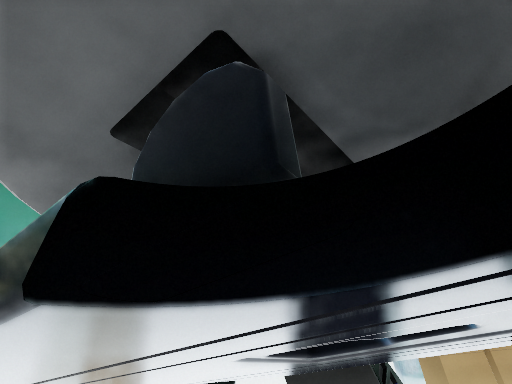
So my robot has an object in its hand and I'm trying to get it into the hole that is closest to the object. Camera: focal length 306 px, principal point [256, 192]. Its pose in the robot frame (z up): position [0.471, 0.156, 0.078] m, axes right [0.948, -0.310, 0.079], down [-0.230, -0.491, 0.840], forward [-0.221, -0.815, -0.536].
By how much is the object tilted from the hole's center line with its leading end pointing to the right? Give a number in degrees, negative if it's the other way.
0

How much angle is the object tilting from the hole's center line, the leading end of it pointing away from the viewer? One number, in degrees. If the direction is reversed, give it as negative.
1

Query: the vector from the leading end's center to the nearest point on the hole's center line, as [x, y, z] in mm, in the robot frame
[-4.5, -2.0, 0.0]

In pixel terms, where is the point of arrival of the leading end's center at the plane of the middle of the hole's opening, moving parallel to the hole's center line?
[313, 173]

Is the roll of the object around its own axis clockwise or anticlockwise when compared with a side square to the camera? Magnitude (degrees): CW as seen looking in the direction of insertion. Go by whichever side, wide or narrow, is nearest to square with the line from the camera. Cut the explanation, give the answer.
23 degrees anticlockwise

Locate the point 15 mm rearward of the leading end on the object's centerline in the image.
[332, 256]

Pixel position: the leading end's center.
[315, 183]

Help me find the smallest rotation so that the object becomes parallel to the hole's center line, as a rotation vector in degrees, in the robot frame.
[1, -1, 0]

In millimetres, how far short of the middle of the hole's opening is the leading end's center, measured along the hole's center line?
2.5 mm

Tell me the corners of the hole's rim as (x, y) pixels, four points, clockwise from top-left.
[106, 133], [219, 25], [404, 214], [321, 243]

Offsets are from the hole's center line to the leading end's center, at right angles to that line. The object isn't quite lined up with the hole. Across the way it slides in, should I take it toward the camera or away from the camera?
away

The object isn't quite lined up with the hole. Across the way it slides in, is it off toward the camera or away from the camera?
toward

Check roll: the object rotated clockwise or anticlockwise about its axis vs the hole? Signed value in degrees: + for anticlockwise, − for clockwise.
-1

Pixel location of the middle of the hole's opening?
[293, 184]

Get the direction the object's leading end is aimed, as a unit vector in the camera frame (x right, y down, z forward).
[-0.08, -0.83, 0.55]

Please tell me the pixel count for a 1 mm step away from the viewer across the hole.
2.6
